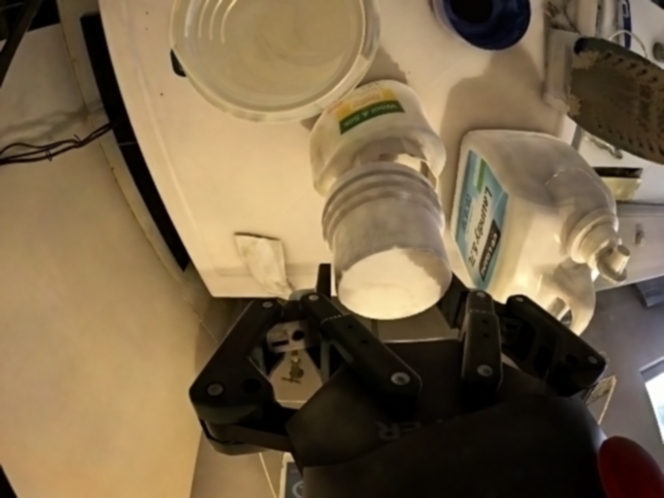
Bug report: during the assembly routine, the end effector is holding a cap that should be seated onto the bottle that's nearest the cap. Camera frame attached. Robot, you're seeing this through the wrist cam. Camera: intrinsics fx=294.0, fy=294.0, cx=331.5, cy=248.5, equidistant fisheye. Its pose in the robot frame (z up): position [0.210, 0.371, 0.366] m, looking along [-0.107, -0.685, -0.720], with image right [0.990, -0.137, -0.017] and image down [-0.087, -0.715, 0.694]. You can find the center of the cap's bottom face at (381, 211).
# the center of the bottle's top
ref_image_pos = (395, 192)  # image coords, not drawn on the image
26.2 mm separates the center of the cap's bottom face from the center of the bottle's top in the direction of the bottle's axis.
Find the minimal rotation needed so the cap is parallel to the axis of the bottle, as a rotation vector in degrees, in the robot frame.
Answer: [0, 0, 0]
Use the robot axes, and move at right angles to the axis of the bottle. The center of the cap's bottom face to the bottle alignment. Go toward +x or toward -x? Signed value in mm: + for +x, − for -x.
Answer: 13.5
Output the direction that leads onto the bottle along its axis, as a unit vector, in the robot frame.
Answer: [0.00, 0.00, -1.00]
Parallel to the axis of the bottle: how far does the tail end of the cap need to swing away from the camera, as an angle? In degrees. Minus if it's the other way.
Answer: -0.2
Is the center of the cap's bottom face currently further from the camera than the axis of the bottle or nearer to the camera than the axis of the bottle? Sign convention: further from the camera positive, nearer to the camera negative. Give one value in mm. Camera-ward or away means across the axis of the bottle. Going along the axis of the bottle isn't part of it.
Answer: -6.3
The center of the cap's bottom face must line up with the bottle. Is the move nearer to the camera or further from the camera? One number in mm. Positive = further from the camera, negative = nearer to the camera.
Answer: 6.3
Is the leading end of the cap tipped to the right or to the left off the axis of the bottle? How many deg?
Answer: Left, 0.3°
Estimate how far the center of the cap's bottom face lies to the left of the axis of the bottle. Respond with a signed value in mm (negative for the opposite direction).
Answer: 12.6
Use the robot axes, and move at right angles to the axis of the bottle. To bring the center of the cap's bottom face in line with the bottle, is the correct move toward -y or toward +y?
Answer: -y
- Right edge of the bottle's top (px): (438, 183)
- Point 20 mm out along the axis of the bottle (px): (400, 209)
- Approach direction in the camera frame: [0.02, -0.69, 0.72]
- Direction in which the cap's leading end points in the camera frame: [0.01, -0.70, 0.72]
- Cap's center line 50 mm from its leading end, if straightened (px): (391, 269)
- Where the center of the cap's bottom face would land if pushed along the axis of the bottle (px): (376, 189)
